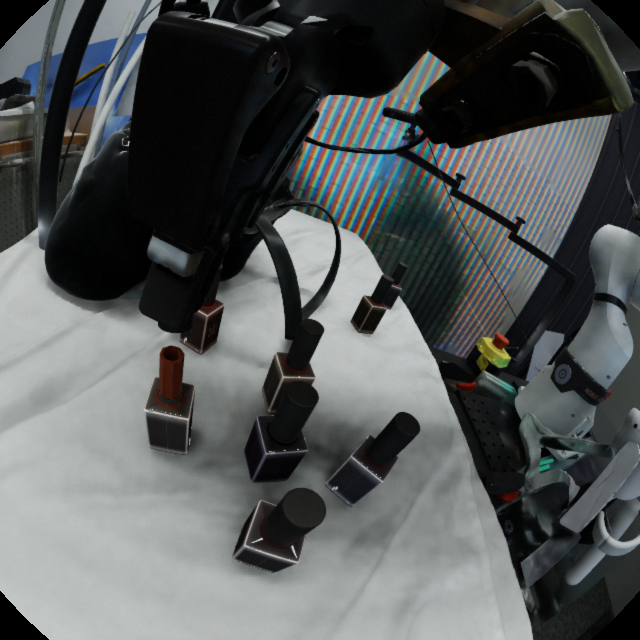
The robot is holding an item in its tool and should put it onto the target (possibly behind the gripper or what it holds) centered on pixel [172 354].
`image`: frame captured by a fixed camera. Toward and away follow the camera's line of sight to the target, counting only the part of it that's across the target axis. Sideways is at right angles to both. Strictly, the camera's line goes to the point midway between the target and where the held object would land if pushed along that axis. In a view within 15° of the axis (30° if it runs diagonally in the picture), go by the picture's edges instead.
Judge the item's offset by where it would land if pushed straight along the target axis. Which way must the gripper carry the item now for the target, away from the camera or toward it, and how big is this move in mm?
Toward the camera, 2.5 mm.
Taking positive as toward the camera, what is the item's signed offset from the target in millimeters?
-2.5 mm
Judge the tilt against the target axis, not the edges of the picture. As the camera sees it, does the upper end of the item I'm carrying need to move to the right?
Yes
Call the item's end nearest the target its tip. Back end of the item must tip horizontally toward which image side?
Right
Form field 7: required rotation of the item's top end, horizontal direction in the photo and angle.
Right, 3.9°
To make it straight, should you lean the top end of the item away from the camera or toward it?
toward
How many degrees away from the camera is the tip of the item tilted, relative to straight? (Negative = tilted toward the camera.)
-12.2°
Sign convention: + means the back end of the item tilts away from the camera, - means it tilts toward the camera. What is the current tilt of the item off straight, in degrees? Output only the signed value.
+12.2
